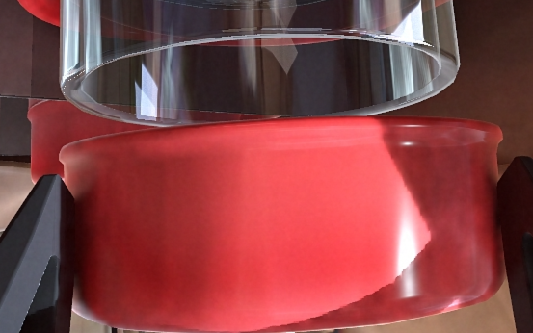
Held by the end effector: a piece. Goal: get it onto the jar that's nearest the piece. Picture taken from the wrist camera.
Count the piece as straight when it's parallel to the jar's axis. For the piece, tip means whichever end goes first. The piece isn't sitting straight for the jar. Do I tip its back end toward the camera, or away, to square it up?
Toward
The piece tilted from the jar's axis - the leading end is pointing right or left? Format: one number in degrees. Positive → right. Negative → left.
0.6
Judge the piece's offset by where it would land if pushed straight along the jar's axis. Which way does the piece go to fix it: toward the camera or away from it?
Toward the camera, 5 mm.
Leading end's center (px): (283, 145)
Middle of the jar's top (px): (264, 96)
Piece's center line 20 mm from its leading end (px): (286, 222)
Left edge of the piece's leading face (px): (72, 155)
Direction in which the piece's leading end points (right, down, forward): [-0.05, -0.99, 0.14]
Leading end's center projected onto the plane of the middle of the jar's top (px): (280, 99)
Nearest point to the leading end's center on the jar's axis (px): (267, 143)
